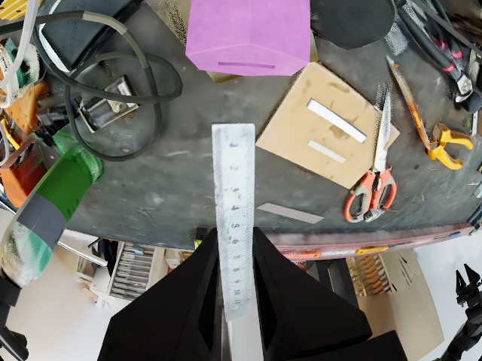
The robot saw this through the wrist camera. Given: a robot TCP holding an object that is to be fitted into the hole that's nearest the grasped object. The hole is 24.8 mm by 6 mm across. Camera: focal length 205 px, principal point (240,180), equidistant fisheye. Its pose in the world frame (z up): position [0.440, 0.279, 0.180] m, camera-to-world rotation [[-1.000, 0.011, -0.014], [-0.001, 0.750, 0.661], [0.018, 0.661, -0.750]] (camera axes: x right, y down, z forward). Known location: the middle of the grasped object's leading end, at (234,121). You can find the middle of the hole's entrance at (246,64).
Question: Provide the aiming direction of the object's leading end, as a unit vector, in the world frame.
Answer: [0.00, -0.92, -0.40]

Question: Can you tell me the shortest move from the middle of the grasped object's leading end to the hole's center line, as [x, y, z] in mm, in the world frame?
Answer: [-4.0, 0.2, 0.1]

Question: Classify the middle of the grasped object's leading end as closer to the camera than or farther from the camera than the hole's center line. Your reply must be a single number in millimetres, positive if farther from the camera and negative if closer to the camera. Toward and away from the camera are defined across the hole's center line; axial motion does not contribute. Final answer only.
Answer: 0.0

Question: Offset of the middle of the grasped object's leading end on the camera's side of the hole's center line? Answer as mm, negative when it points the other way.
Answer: 0.0

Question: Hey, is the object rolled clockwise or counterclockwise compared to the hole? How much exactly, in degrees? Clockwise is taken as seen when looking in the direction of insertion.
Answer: Clockwise, 16 degrees

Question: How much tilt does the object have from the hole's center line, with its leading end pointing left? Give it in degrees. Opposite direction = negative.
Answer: 4

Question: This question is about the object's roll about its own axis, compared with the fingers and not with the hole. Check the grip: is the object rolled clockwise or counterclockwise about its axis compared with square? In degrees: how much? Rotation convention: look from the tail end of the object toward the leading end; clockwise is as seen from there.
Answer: Clockwise, 14 degrees

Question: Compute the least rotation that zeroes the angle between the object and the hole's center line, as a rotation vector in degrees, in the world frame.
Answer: [0, 1, -3]
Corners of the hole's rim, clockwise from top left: (217,62), (276,65), (274,68), (218,65)
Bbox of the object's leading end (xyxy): [211, 121, 255, 122]
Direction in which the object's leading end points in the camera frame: [0.00, -0.95, -0.31]
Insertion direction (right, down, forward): [0.06, -0.95, -0.31]
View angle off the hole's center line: 76 degrees
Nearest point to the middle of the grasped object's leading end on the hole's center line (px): (243,122)
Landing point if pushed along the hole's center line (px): (237,64)
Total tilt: 4 degrees
